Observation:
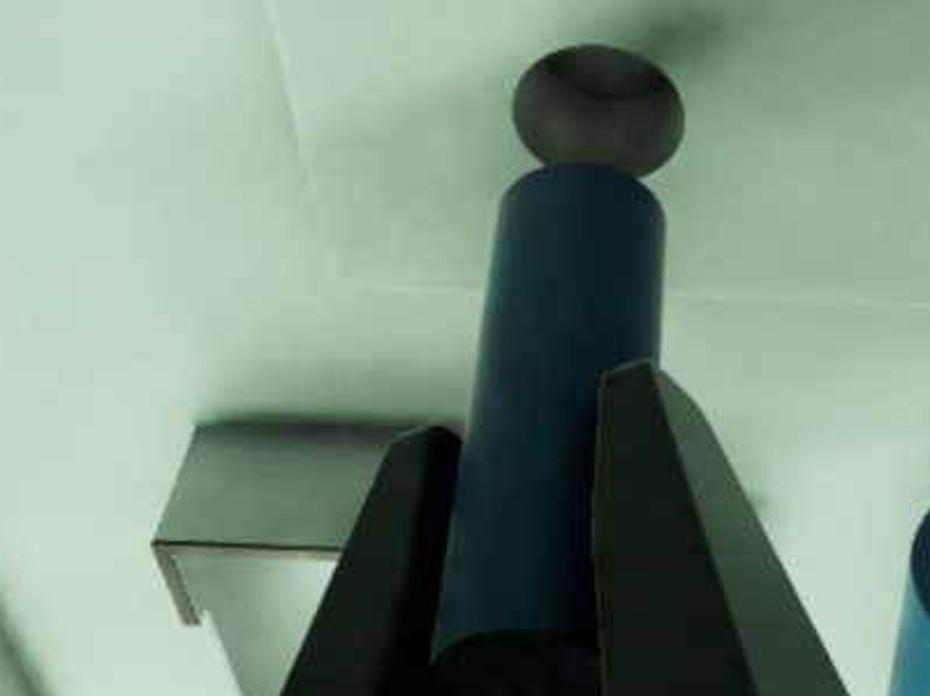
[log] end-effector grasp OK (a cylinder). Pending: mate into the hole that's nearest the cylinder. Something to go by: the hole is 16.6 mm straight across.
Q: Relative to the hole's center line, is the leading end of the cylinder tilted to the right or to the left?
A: left
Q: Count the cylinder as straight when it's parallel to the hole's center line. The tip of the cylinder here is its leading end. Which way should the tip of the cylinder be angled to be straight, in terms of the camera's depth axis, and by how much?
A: Away from the camera, 2°
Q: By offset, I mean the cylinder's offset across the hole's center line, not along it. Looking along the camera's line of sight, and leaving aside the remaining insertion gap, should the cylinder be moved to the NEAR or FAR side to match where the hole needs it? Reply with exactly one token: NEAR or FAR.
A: NEAR
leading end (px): [581, 221]
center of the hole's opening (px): [598, 117]
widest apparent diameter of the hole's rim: 173 px
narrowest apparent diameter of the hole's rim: 136 px
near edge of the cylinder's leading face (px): [592, 159]
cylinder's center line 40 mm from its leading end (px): [546, 587]
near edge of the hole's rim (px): [610, 46]
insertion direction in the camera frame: [0.08, -0.70, 0.71]
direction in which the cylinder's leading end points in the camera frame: [0.04, -0.73, 0.68]
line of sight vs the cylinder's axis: 44°
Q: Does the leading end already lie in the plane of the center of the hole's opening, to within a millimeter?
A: no
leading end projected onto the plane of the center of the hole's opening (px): [597, 132]
